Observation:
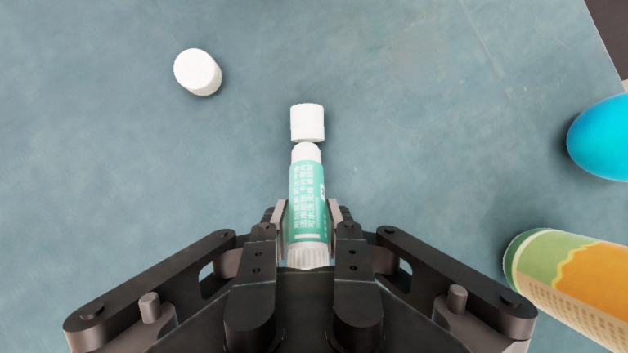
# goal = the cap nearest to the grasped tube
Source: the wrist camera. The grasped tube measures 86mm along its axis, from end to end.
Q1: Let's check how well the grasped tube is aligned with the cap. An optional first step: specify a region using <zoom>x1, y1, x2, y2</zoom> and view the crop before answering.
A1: <zoom>200, 100, 360, 260</zoom>
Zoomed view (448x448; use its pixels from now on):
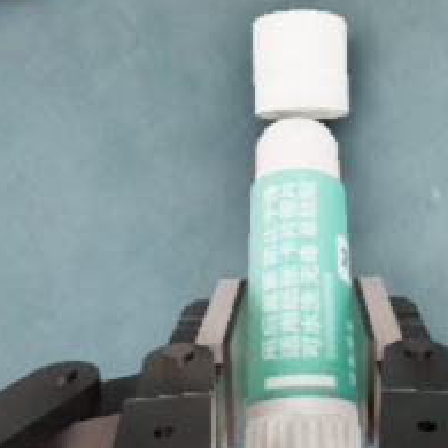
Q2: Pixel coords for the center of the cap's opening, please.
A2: [302, 114]
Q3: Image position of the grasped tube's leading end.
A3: [296, 138]
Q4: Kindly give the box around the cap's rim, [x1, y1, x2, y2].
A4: [262, 109, 341, 119]
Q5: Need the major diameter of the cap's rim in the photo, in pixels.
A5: 79 px
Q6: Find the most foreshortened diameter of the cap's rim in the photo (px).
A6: 10 px
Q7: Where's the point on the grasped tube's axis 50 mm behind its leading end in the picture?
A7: [300, 314]
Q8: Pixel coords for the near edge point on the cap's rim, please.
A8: [302, 109]
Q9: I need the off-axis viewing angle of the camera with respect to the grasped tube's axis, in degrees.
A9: 55°
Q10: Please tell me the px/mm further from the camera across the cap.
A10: 0.5
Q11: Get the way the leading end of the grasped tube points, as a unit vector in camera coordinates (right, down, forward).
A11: [-0.03, -0.88, 0.47]
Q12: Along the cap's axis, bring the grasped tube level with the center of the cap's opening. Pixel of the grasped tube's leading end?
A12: [296, 114]
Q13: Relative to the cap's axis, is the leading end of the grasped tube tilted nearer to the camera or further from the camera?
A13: further
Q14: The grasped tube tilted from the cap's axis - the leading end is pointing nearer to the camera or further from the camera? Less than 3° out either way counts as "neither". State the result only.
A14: further
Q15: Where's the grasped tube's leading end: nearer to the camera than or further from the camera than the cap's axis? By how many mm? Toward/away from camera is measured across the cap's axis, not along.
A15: Unclear from this view: probably between 8 mm nearer and 12 mm further. I'd look again from closer, or from another side.
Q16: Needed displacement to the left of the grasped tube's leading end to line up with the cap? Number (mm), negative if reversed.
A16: -2
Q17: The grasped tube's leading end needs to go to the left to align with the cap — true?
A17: no
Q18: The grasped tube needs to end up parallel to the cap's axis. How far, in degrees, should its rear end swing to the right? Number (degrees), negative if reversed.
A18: 0
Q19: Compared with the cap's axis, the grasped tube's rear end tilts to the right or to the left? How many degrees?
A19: 0°
